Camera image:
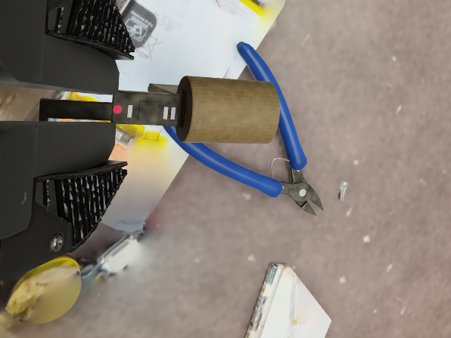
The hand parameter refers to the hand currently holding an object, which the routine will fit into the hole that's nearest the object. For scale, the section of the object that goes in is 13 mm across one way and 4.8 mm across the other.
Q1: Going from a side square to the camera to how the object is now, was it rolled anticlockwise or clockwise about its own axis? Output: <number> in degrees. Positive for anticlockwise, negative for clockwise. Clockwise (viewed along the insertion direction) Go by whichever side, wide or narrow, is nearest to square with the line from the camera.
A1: -14
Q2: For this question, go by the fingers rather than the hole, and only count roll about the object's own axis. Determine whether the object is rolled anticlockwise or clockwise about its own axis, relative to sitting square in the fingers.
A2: clockwise
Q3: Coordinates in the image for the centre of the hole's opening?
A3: [183, 108]
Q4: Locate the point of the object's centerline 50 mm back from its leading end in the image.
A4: [45, 103]
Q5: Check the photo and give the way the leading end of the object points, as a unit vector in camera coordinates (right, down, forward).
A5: [0.94, 0.06, 0.34]
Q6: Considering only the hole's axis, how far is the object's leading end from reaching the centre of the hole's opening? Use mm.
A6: 2.1 mm
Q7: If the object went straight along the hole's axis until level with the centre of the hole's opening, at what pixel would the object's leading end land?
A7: [182, 110]
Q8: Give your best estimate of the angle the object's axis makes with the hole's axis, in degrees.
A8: 4°
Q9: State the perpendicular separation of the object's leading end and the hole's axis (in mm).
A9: 0.5 mm
